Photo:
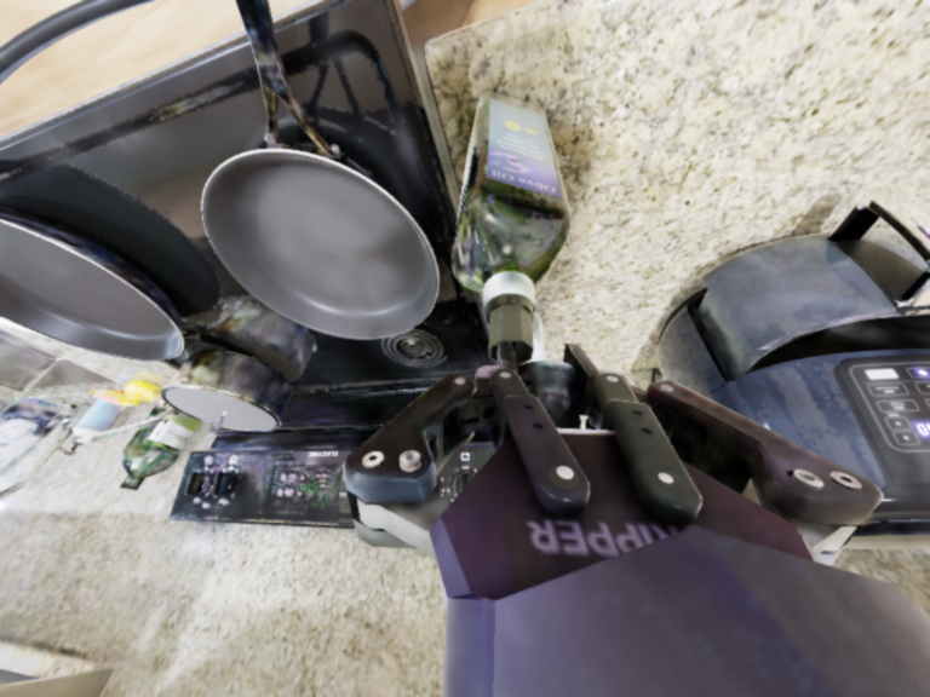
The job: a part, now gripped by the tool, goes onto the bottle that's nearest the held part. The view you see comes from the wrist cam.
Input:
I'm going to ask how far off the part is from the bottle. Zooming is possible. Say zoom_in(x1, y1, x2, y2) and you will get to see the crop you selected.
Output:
zoom_in(450, 220, 660, 430)
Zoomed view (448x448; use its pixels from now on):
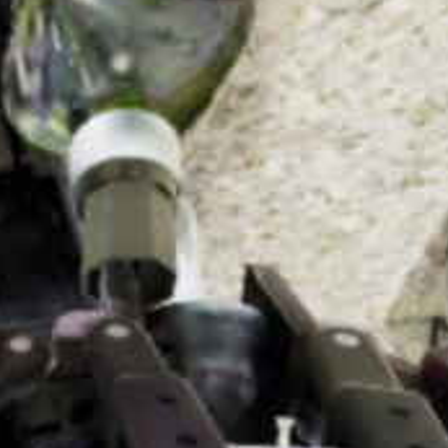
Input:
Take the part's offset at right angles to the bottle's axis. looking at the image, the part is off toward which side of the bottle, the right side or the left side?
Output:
the right side
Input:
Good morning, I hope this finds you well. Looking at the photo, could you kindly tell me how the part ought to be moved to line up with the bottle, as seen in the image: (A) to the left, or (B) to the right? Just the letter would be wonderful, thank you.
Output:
A
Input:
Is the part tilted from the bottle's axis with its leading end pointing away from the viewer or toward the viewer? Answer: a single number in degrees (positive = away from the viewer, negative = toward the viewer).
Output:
-12
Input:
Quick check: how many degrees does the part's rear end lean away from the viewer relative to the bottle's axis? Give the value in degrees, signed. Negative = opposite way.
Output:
+12
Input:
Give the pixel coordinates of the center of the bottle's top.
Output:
[128, 285]
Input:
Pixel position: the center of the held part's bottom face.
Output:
[196, 325]
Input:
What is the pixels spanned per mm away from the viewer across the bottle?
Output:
2.3
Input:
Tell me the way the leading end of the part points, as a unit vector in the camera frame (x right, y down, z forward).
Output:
[0.04, -0.90, 0.43]
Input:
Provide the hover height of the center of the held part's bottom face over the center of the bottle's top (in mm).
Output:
15
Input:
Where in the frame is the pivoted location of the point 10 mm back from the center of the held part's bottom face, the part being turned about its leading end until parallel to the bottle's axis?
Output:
[200, 363]
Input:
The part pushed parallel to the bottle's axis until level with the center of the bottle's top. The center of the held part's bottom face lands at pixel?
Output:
[191, 275]
